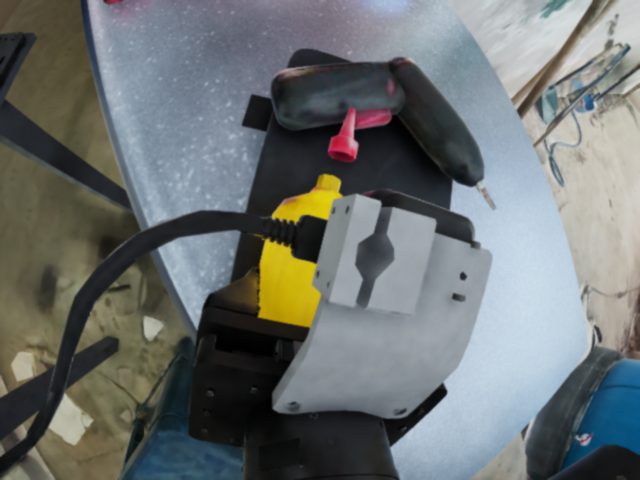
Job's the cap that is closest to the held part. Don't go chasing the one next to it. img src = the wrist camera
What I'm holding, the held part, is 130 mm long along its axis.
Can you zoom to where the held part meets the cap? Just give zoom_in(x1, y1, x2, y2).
zoom_in(280, 140, 390, 250)
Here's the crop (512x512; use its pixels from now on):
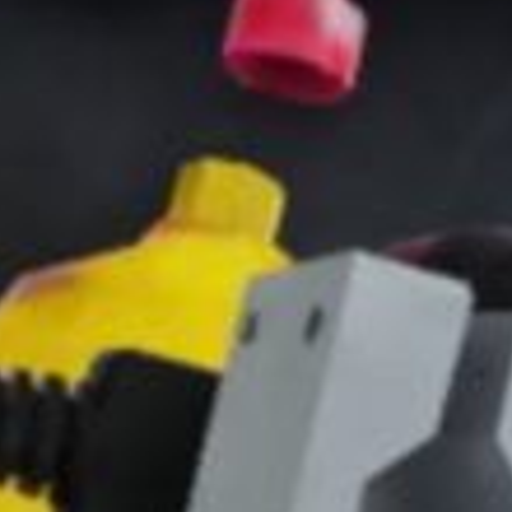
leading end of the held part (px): x=232, y=183
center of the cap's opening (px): x=285, y=75
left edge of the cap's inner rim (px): x=230, y=61
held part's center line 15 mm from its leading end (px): x=207, y=279
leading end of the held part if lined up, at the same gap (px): x=253, y=196
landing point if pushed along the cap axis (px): x=265, y=60
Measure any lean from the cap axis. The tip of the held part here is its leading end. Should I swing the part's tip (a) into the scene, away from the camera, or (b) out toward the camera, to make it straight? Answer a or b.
b
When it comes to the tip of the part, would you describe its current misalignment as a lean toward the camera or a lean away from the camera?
Away
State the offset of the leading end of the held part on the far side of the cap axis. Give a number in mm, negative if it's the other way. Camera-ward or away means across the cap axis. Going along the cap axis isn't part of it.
-4.1
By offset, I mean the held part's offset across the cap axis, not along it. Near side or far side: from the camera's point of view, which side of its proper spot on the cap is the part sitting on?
Near side
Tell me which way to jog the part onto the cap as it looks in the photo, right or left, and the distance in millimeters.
Right, 3.4 millimeters
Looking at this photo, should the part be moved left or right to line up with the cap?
It should be moved right.
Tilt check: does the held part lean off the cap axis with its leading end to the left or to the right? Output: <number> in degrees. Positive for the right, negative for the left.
-1
